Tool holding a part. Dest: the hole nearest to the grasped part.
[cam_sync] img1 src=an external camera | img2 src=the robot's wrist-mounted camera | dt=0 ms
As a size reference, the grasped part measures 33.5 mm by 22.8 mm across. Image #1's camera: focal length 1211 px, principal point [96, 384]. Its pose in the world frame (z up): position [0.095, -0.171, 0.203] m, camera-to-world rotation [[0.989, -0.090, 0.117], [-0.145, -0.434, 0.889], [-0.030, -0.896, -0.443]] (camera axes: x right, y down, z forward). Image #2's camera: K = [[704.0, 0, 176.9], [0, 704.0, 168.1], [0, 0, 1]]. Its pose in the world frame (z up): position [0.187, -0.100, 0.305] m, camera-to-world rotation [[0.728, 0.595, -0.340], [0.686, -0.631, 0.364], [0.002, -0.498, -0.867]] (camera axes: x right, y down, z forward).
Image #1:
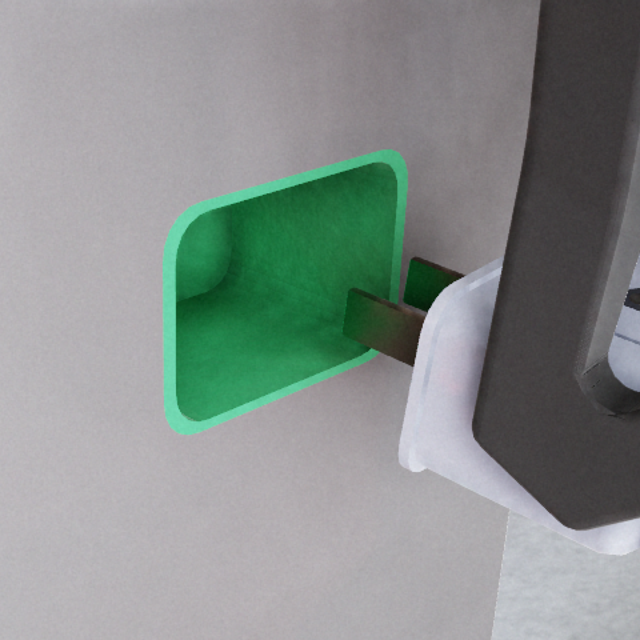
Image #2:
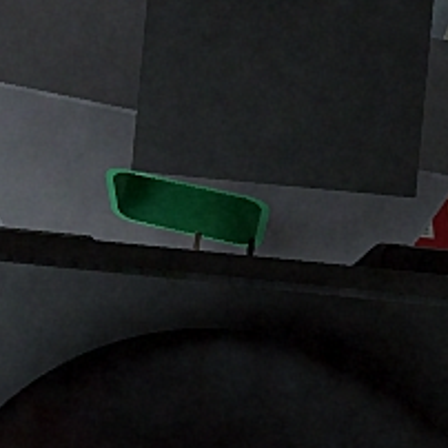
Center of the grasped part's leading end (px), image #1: [378, 294]
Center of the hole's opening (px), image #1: [291, 289]
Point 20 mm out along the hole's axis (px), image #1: [426, 341]
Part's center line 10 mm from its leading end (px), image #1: [449, 323]
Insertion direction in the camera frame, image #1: [-0.61, -0.34, 0.72]
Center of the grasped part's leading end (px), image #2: [224, 238]
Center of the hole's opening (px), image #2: [186, 210]
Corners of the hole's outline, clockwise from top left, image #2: [111, 168], [263, 202], [253, 247], [119, 216]
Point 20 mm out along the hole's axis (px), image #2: [165, 284]
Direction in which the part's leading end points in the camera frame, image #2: [0.13, -0.91, 0.40]
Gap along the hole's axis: 4 mm
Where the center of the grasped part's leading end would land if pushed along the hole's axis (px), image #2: [228, 223]
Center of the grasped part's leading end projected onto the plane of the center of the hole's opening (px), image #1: [352, 284]
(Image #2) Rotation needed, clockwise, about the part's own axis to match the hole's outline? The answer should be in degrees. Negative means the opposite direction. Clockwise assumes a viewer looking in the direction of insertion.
0
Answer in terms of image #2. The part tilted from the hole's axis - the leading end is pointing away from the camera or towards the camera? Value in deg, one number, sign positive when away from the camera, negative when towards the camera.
-6
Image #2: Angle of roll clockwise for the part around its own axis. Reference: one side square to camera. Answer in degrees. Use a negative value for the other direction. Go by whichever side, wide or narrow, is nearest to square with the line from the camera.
0
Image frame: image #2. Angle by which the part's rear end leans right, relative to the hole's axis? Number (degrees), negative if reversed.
7
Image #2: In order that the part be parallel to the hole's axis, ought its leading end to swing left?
No
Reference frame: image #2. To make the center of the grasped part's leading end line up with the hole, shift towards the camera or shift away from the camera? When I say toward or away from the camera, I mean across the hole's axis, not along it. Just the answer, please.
Towards
